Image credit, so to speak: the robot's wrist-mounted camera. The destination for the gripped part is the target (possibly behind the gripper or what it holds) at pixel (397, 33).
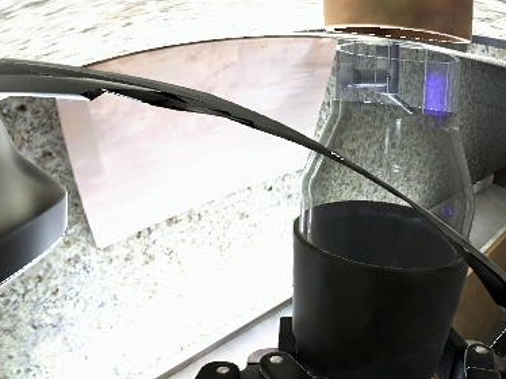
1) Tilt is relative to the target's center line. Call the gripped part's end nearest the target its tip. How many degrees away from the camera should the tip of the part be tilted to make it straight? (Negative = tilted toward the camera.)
-7°

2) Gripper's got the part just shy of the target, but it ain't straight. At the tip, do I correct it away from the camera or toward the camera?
Toward
